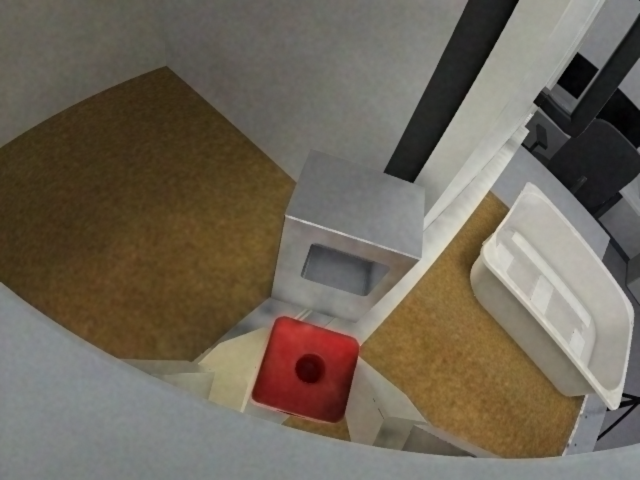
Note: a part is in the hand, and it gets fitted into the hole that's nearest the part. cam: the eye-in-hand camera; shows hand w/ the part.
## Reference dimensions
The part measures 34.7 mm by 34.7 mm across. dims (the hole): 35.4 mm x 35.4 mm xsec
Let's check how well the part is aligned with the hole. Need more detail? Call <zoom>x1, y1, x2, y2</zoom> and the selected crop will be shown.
<zoom>220, 150, 500, 430</zoom>
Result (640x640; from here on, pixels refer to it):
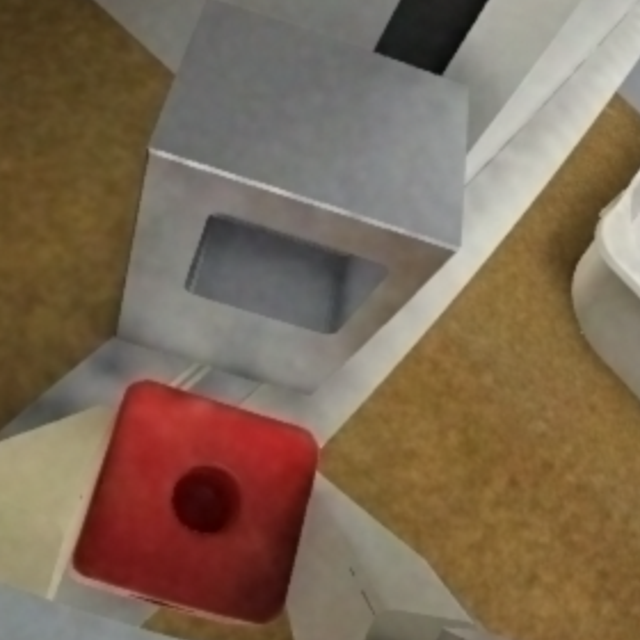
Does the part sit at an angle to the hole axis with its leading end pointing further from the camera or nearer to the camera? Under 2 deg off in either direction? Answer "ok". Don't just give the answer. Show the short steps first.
If it were straight, the part would be seen about 74° from end-on
It's seen about 73° from end-on
Its rear end leans 74 - 73 = 1° nearer to the camera, so its leading end points further from the camera
=> ok
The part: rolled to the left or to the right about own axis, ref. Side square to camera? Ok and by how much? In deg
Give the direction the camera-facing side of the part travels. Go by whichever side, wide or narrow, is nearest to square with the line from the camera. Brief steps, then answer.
Across its leading end, its midline runs from [124, 397] to [294, 450]
Square to the camera, that would run from [123, 401] to [298, 447]
So it's rolled about 8° to the right
=> Right, 8 deg
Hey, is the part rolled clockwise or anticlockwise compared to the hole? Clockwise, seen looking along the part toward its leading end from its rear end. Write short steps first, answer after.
Across its leading end, its midline runs from [124, 397] to [294, 450]
Matched to the hole, that would run from [123, 398] to [295, 449]
So it's rolled about 2° clockwise
=> Clockwise
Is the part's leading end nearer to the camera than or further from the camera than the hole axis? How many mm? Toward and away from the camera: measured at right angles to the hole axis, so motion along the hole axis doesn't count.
Further, 3.7 mm
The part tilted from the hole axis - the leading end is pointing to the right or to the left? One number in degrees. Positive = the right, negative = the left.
0
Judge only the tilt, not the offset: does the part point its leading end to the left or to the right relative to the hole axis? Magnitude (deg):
0 deg
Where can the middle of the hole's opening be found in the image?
[279, 280]
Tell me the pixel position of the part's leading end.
[210, 425]
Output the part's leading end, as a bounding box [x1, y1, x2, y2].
[115, 369, 326, 467]
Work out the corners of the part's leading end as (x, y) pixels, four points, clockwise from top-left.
[135, 369], [326, 429], [269, 467], [115, 419]
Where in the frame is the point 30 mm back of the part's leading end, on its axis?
[168, 578]
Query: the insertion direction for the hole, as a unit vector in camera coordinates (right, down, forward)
[0.23, -0.80, 0.55]
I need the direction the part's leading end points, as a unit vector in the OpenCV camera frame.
[0.24, -0.80, 0.55]
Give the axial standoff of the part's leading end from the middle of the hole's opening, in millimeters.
31.5 mm
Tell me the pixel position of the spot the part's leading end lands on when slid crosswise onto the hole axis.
[243, 428]
